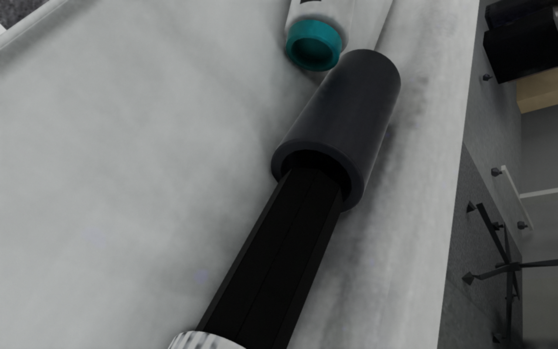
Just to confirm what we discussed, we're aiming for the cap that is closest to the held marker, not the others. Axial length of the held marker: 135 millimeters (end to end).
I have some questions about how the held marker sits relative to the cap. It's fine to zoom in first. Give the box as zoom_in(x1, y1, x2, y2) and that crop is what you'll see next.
zoom_in(70, 0, 410, 340)
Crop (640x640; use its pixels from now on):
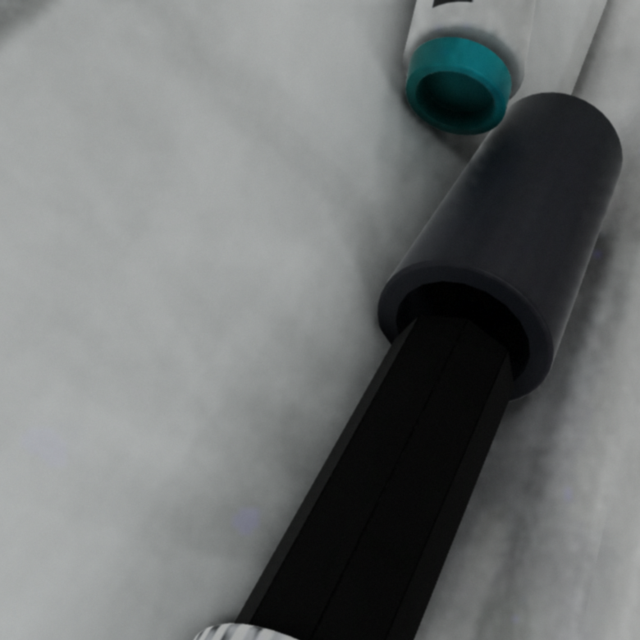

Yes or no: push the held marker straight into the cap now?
No. Move the held marker 2 mm to the near side. Then slide it straight in.

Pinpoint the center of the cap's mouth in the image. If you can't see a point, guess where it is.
x=462, y=335

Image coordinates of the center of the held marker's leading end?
x=453, y=363

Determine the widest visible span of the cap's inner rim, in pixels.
141 px

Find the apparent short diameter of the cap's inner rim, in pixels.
98 px

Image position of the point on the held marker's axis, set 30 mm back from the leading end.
x=340, y=598

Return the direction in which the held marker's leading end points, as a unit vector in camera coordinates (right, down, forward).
[0.37, -0.63, 0.68]

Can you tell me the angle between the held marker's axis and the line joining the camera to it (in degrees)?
47°

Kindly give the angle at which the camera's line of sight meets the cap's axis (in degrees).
46°

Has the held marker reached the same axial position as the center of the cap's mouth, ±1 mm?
No

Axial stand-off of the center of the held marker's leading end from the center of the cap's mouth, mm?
3 mm

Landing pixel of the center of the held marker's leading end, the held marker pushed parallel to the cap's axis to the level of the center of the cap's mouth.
x=462, y=346
